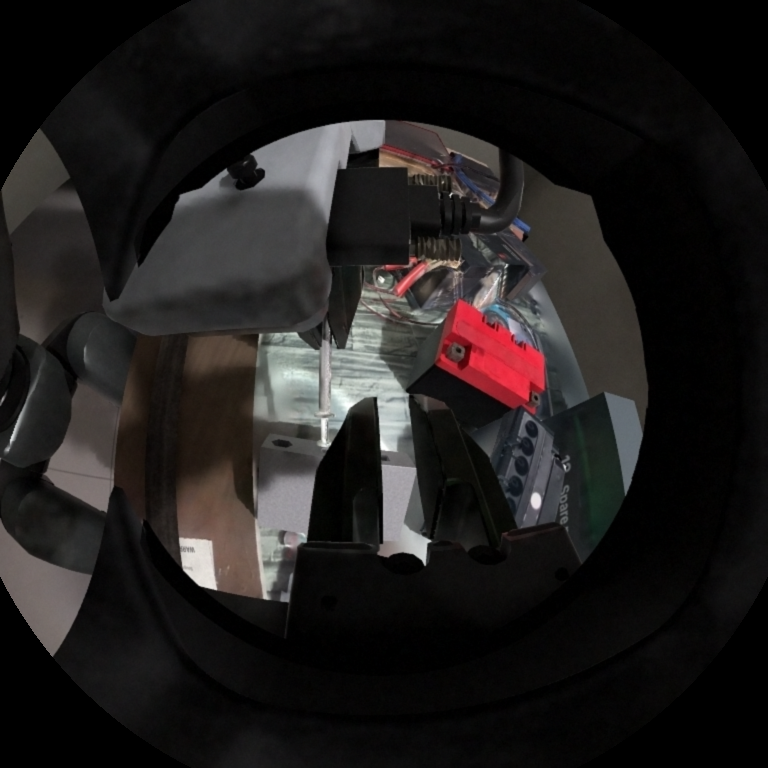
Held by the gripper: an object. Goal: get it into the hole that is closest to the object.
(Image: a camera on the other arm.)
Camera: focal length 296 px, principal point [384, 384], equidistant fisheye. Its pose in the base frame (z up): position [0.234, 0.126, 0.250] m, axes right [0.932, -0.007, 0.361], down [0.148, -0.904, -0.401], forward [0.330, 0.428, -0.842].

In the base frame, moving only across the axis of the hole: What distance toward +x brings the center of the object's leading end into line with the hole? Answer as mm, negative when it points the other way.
5.5
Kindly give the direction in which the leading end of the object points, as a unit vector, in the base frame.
[0.14, -0.87, -0.47]
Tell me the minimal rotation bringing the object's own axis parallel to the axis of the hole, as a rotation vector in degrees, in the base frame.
[5, 4, -6]
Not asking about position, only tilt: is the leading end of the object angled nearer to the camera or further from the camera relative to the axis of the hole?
Nearer
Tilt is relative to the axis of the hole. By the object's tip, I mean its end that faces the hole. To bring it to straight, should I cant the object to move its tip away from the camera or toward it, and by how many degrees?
Tip away from the camera, 4°
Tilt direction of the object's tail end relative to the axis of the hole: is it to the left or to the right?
Left
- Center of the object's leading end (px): [325, 444]
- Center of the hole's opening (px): [332, 451]
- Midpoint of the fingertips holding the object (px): [329, 347]
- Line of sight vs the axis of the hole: 69 degrees
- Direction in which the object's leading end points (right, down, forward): [-0.03, 1.00, 0.07]
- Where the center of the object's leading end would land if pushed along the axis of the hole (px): [323, 452]
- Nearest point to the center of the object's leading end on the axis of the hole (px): [333, 443]
